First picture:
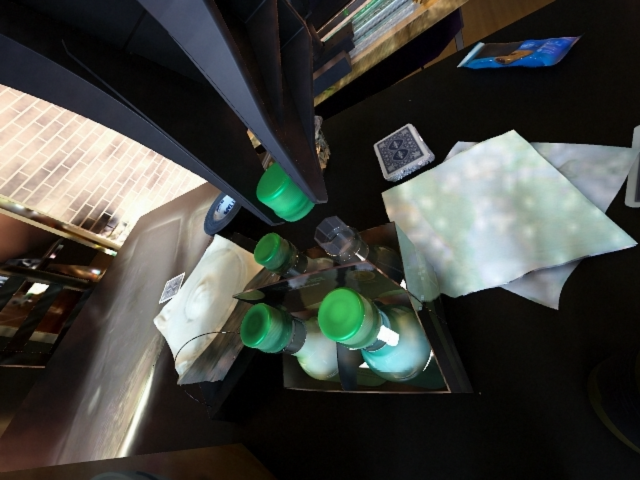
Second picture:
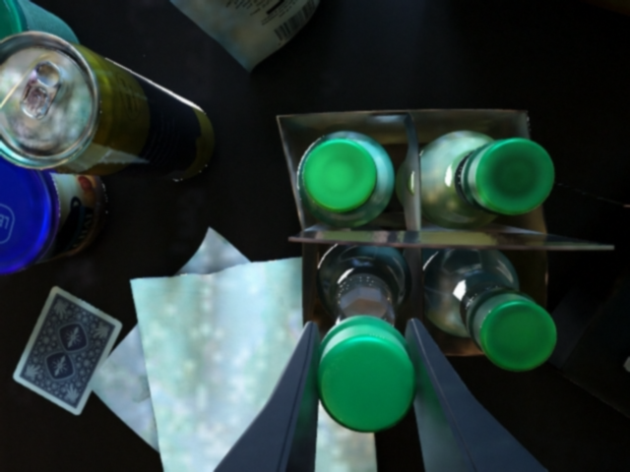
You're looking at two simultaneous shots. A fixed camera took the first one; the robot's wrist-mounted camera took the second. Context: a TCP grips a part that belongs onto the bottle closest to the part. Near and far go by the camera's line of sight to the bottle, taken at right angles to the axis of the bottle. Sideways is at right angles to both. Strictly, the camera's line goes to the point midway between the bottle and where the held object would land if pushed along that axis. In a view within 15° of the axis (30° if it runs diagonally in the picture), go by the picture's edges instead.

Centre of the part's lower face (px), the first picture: x=300, y=200
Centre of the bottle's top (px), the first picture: x=328, y=230
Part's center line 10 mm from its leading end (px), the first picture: x=287, y=189
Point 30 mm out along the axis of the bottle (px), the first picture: x=296, y=201
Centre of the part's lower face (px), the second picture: x=363, y=358
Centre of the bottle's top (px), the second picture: x=365, y=323
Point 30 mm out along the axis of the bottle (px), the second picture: x=366, y=355
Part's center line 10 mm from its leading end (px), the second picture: x=364, y=371
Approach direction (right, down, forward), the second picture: [0.10, -0.10, 0.99]
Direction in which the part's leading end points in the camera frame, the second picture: [0.08, -0.07, 0.99]
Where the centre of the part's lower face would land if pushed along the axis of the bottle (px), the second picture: x=362, y=327
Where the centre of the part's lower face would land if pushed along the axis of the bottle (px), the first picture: x=329, y=227
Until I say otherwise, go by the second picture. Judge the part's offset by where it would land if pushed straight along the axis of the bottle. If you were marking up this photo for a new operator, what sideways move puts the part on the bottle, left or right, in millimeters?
Right, 0.8 mm
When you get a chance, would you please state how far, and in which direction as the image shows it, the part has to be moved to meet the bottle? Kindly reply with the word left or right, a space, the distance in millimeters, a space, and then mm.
right 0.8 mm
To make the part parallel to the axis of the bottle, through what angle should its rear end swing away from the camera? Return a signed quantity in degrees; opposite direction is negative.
2.2
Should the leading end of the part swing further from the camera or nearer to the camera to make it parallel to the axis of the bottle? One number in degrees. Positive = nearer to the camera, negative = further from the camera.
2.2
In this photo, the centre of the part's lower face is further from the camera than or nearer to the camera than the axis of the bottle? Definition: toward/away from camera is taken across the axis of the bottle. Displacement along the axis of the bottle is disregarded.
Further
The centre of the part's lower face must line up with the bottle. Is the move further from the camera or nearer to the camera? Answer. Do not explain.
Nearer
